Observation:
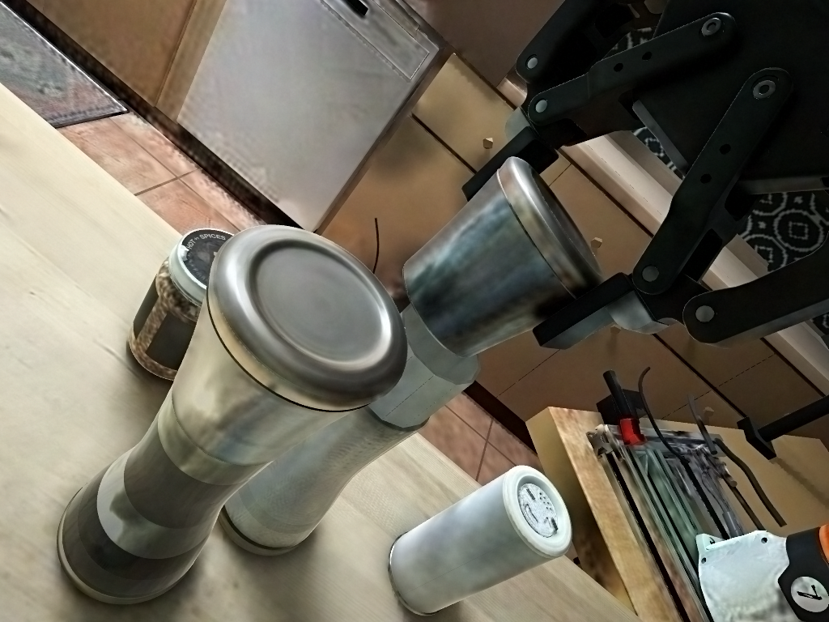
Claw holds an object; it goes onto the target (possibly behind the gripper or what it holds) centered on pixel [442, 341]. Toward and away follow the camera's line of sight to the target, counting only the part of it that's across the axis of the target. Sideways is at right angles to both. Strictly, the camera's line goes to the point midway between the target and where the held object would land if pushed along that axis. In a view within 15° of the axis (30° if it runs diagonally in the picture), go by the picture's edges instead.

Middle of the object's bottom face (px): (439, 307)
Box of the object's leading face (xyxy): [401, 259, 474, 358]
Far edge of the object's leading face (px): (454, 294)
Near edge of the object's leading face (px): (422, 324)
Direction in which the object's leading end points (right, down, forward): [-0.76, 0.51, 0.41]
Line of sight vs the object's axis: 68.5°
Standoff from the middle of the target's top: 8.2 mm
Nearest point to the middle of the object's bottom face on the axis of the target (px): (454, 330)
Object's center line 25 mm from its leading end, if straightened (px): (479, 270)
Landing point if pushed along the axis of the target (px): (428, 319)
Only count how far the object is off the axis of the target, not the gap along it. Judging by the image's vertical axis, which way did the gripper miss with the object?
Up
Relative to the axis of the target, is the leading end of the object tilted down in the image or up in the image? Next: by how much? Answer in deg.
9.2° up
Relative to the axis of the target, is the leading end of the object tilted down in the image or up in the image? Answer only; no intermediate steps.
Up
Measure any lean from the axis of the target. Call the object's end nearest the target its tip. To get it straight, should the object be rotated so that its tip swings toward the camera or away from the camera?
Away from the camera
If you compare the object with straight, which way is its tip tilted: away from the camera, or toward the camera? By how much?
Toward the camera, 9.5 degrees
